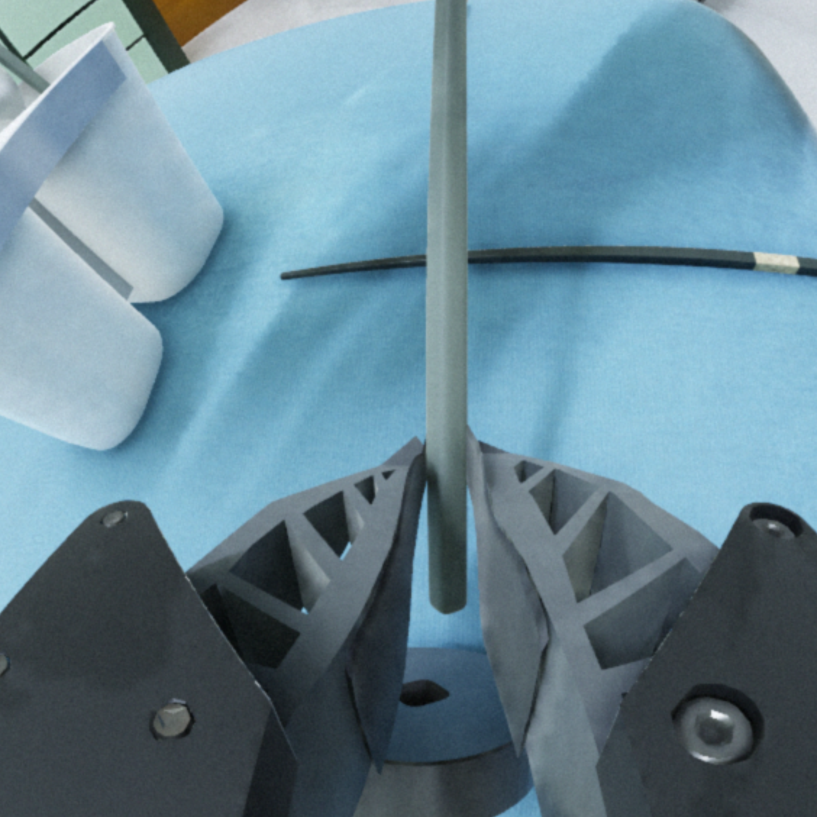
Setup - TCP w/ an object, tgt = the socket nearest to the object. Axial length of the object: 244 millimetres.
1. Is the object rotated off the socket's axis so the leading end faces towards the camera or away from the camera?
Away

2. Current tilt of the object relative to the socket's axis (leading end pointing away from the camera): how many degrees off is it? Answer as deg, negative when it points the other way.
12

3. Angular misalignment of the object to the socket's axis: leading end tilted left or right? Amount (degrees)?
Right, 1°

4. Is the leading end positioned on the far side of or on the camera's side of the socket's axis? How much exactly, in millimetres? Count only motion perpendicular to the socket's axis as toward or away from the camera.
Camera's side, 3.3 mm
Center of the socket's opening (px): (419, 692)
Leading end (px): (448, 607)
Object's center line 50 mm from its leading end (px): (446, 367)
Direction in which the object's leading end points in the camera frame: [0.00, 0.98, 0.19]
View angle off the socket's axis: 62°
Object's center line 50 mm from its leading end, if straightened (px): (449, 371)
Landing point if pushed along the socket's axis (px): (448, 698)
